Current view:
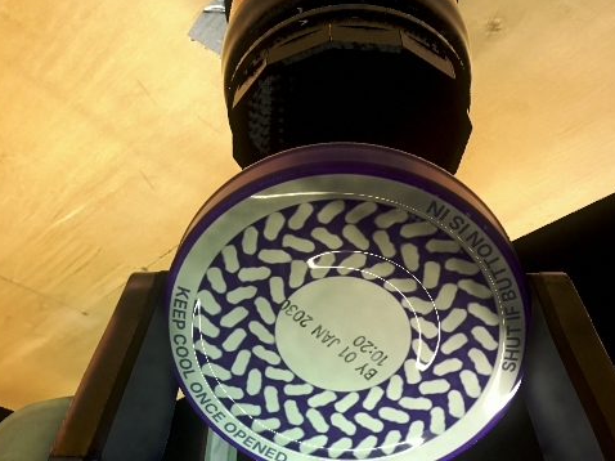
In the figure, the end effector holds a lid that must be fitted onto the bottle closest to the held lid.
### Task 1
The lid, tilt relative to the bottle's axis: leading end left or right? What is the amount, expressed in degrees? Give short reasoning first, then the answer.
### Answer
Leading end at [342, 309]
10 mm back along its center line: [342, 341]
If it were straight, that would be at [343, 358]
The difference has a component of 0.6 px left
At about 5.67 px/mm, that's 0.6 / 5.67 = 0.1 mm
Its rear end leans asin(0.1 / 10) = 1° that way, so its leading end points right
Answer: 1 degree right
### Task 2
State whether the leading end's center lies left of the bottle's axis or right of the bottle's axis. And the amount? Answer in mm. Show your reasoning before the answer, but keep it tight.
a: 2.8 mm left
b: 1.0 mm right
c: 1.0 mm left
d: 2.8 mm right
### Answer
Leading end at [342, 309], bottle at [348, 143]
Gap along the axis ≈ 47.0 mm
Pushed straight on, it lands at [337, 144]
Its miss has a component of 11.3 px left
Scale that way ≈ 3.99 px/mm
Offset = 11.3 / 3.99 = 2.8 mm
Answer: a
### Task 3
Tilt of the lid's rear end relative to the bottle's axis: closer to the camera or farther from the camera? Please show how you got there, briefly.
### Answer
If it were straight, the lid would be seen about 58° from end-on
It's seen about 33° from end-on
Its rear end leans 58 - 33 = 25° closer to the camera, so its leading end points farther from the camera
Answer: Closer
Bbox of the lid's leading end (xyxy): [171, 141, 523, 449]
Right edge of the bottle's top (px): [471, 137]
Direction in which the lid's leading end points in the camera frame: [0.08, -0.30, 0.95]
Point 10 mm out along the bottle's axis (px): [350, 171]
